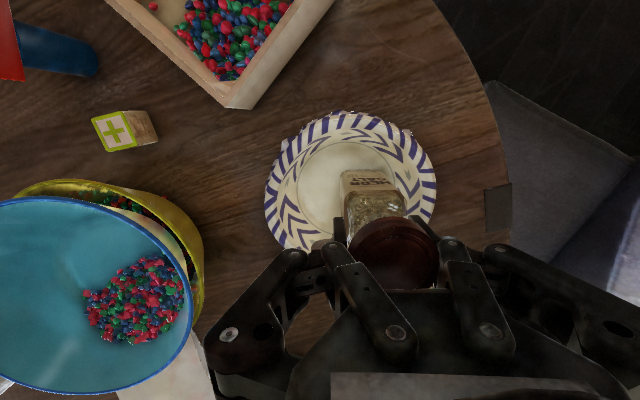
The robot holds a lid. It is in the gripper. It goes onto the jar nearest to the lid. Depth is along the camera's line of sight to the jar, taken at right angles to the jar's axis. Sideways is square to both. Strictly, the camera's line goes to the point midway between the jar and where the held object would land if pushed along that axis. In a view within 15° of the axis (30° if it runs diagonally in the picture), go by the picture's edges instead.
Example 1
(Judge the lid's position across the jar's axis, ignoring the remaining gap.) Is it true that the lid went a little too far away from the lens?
No
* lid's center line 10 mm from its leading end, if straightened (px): [393, 265]
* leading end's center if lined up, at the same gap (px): [393, 262]
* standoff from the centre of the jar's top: 25.4 mm
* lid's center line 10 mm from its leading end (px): [393, 265]
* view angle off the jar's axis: 31 degrees
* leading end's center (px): [388, 254]
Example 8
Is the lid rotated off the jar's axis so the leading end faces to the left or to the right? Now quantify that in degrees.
0 degrees
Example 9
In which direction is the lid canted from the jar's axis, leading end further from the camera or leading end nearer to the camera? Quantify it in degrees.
further, 1 degree
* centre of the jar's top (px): [382, 239]
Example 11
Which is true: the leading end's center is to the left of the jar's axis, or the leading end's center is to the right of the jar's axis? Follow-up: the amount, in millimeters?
left, 0.4 mm
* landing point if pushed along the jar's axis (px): [378, 232]
